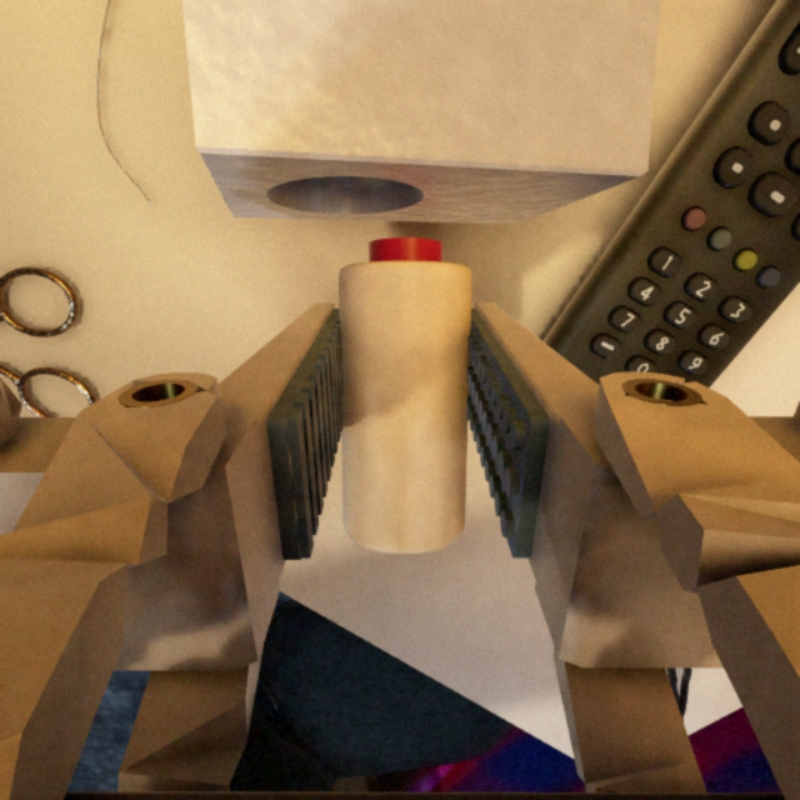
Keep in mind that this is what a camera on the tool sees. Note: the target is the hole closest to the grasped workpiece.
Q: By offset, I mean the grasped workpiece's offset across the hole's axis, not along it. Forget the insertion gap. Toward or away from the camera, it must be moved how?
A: Toward the camera

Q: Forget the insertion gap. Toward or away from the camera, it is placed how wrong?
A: Too far away from the camera

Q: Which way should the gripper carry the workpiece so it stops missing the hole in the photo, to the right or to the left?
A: It should carry it to the left.

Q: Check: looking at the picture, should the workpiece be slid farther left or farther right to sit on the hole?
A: Farther left

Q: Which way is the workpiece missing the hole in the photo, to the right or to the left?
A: It's missing it to the right.
